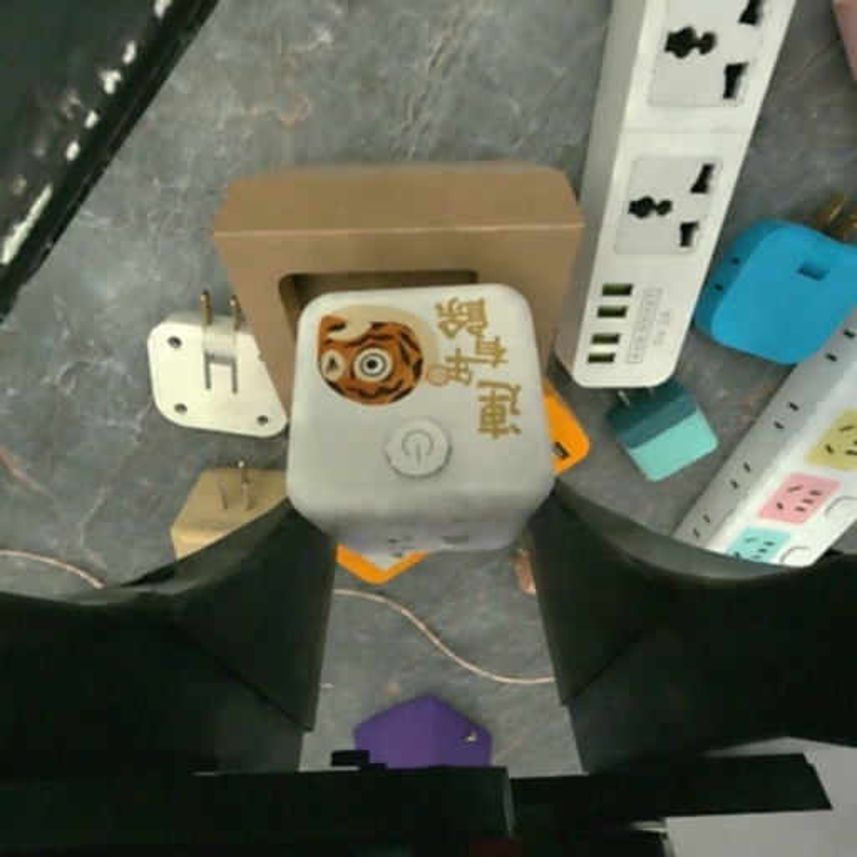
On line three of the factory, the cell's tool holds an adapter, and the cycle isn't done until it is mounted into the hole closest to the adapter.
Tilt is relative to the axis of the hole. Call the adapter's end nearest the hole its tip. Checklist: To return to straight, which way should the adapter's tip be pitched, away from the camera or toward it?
The tip should be pitched 13° away from the camera.
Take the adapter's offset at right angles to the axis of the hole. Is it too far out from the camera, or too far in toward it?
Too far in toward the camera, 15.4 mm.
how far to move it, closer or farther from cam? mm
farther, 15.4 mm
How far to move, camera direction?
15.4 mm away from the camera.
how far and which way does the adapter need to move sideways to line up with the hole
9.7 mm left
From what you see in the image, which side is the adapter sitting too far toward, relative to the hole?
The right
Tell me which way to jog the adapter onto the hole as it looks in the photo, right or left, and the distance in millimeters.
Left, 9.7 millimeters
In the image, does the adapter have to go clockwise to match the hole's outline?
Yes.
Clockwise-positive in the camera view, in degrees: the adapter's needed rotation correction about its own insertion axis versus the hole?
2°
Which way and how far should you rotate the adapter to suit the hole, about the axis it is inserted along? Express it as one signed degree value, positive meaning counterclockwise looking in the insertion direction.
-2°
